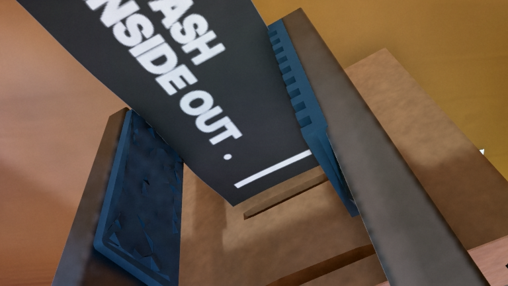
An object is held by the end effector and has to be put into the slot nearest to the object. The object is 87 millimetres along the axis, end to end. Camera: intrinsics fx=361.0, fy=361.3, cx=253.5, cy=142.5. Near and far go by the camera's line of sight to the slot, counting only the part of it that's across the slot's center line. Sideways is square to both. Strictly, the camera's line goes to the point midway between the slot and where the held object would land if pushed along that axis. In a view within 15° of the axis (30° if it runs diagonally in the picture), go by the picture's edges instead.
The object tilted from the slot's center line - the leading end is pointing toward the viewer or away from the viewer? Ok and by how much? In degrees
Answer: 4° away

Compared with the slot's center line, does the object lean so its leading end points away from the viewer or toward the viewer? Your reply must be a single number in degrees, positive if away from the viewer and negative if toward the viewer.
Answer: +4

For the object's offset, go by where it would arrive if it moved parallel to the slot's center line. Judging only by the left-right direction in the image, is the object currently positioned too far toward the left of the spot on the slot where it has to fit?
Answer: Yes

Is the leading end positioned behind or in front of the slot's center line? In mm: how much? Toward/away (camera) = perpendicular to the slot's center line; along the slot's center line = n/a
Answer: 1.2 mm in front
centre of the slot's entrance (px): (296, 190)
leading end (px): (284, 182)
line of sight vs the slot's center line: 42°
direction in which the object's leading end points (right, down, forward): [0.46, 0.58, 0.67]
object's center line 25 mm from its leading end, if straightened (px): (246, 134)
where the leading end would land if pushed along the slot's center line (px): (294, 195)
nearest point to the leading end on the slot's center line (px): (286, 176)
